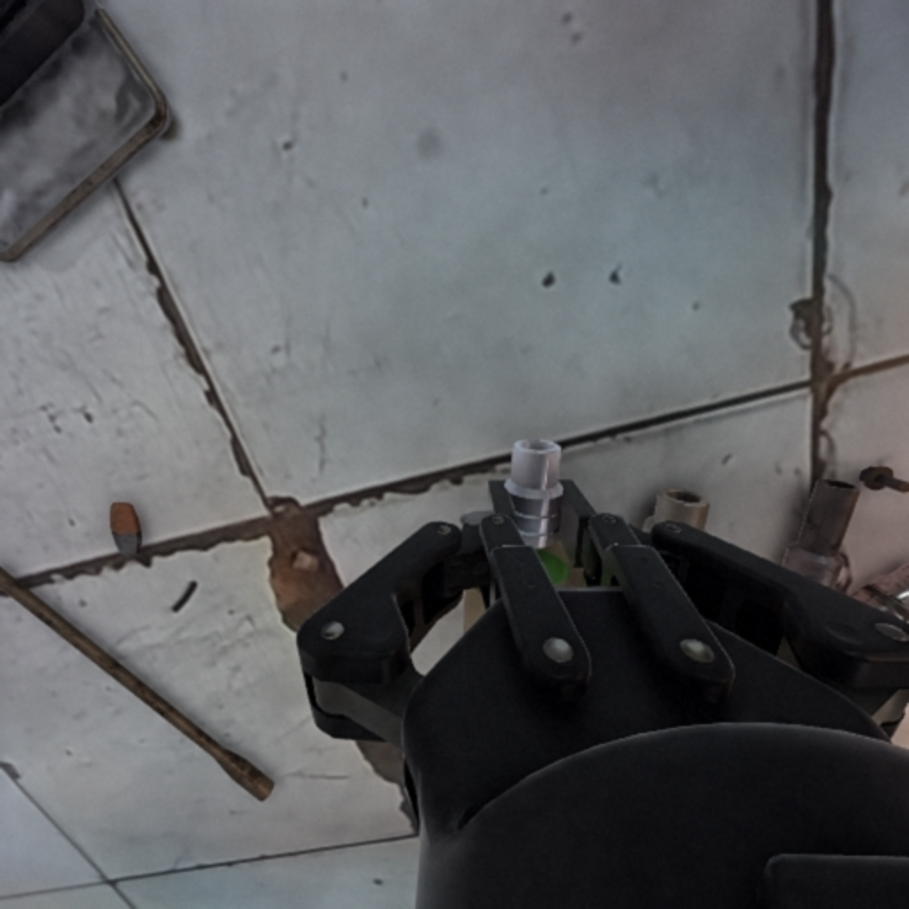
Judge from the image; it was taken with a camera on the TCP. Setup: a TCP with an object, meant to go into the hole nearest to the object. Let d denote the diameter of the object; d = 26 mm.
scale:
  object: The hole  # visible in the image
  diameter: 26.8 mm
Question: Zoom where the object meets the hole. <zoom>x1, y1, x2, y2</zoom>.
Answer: <zoom>450, 420, 650, 620</zoom>
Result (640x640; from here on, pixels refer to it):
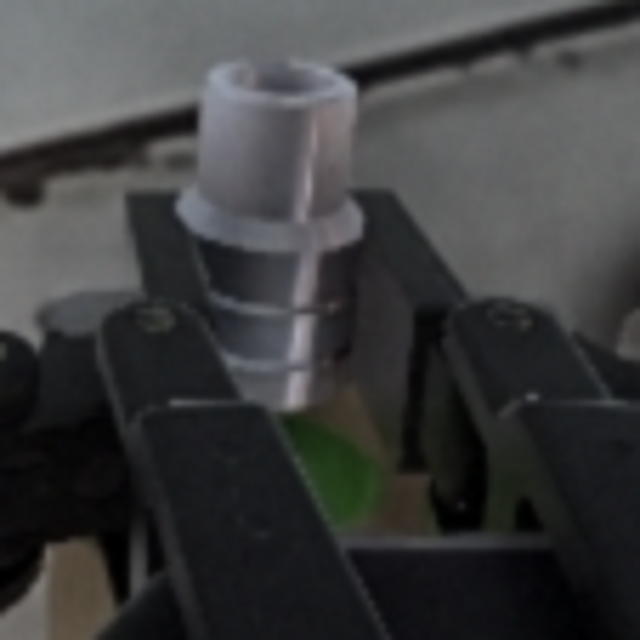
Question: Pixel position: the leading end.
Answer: (258, 363)
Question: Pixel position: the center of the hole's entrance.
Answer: (278, 467)
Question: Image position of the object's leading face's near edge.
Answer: (253, 412)
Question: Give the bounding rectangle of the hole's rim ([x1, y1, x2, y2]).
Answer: [183, 415, 375, 529]
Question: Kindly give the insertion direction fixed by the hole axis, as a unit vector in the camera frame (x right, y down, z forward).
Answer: [0.00, 0.95, 0.30]
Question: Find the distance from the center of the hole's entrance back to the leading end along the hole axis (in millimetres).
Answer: 13.9
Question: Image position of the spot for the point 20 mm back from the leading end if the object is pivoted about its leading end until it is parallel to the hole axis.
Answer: (268, 234)
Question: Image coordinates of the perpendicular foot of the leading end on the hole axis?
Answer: (285, 381)
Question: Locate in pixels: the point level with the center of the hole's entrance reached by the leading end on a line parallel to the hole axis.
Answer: (252, 447)
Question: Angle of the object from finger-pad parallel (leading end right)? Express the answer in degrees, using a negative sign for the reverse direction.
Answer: 0
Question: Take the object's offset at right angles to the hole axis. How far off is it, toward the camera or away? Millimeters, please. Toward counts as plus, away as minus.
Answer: -4.0 mm
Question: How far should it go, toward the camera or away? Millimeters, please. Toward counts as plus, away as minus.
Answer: +4.0 mm
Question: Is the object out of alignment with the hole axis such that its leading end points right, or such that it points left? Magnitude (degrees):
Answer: 0°
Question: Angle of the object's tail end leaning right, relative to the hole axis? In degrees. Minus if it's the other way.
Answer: 0
